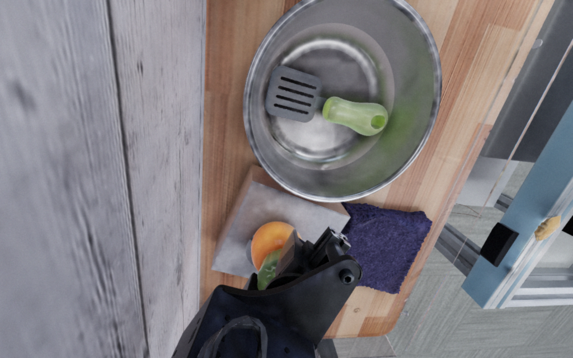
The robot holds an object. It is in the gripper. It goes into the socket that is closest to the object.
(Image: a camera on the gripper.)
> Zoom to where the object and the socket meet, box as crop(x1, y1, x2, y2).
crop(220, 160, 340, 280)
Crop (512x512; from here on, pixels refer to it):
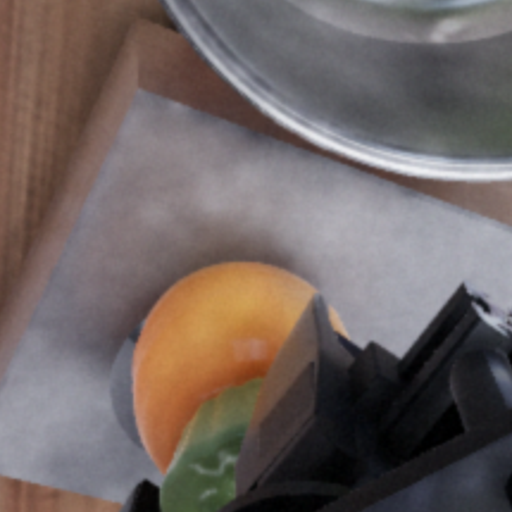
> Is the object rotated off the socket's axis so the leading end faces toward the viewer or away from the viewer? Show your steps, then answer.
Leading end at (238, 348)
20 mm back along its center line: (251, 413)
If it were straight, that would be at (251, 426)
The difference has a component of 12.3 px toward the viewer
At about 4.63 px/mm, that's 12.3 / 4.63 = 2.7 mm
Its tail end leans asin(2.7 / 20) = 8° that way, so its leading end points away from the viewer
=> away
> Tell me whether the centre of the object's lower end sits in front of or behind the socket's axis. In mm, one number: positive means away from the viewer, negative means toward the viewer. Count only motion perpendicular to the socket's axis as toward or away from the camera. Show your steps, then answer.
Leading end at (238, 348), socket at (227, 383)
Gap along the axis ≈ 1.9 mm
Pushed straight in, it lands at (237, 341)
Its miss has a component of 39.7 px toward the viewer
Scale that way ≈ 4.22 px/mm
Offset = 39.7 / 4.22 = 9.4 mm
=> -9.4
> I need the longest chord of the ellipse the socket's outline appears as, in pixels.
232
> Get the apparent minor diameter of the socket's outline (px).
181
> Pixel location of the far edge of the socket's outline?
(240, 469)
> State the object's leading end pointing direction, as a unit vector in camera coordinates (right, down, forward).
[-0.14, -0.29, 0.95]
